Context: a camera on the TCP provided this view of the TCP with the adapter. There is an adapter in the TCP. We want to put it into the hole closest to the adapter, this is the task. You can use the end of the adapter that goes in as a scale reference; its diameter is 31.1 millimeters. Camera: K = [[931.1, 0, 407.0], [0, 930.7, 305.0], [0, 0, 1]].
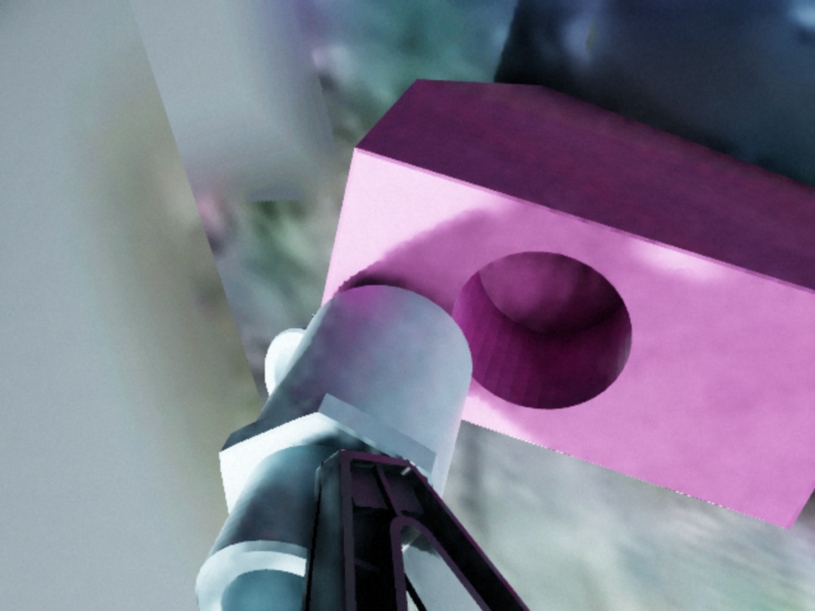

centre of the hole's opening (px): (539, 333)
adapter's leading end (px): (388, 358)
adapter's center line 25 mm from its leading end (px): (354, 443)
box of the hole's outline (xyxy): [451, 251, 632, 409]
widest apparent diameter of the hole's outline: 182 px
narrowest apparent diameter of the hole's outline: 156 px
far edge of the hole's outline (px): (510, 402)
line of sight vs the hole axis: 30 degrees

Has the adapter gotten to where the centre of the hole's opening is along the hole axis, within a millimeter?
no
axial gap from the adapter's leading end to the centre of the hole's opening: 4.6 mm
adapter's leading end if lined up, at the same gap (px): (536, 346)
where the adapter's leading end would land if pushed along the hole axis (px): (394, 346)

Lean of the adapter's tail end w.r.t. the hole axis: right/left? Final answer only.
right

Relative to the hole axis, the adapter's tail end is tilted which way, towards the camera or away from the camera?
away

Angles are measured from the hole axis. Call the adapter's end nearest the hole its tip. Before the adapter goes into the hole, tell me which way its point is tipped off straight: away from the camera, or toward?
Toward

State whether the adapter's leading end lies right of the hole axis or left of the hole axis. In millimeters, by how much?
left, 24.1 mm

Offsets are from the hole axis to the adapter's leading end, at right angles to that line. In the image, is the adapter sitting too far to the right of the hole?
No

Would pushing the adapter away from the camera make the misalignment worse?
Yes

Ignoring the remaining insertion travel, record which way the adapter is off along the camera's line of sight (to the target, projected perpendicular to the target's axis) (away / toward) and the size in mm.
Away, 13.3 mm
